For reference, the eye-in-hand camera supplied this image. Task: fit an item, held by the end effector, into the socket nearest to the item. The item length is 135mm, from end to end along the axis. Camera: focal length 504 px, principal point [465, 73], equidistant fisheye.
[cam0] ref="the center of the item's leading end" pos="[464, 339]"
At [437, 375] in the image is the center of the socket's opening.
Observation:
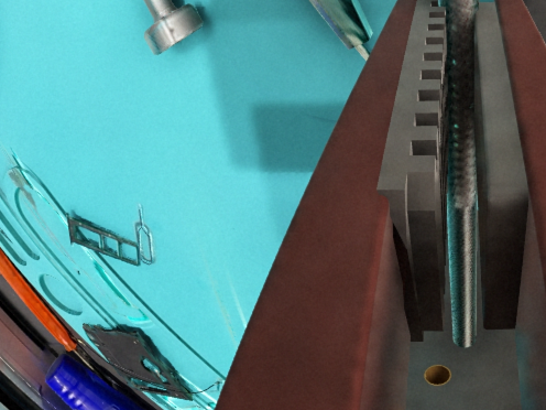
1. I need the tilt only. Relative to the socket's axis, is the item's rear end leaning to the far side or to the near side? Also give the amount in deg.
Near side, 5.7°
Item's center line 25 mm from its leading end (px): [463, 274]
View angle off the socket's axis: 33.6°
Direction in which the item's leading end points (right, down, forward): [0.01, 0.88, 0.47]
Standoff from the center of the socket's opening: 15.3 mm
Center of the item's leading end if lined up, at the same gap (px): [433, 340]
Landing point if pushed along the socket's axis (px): [466, 374]
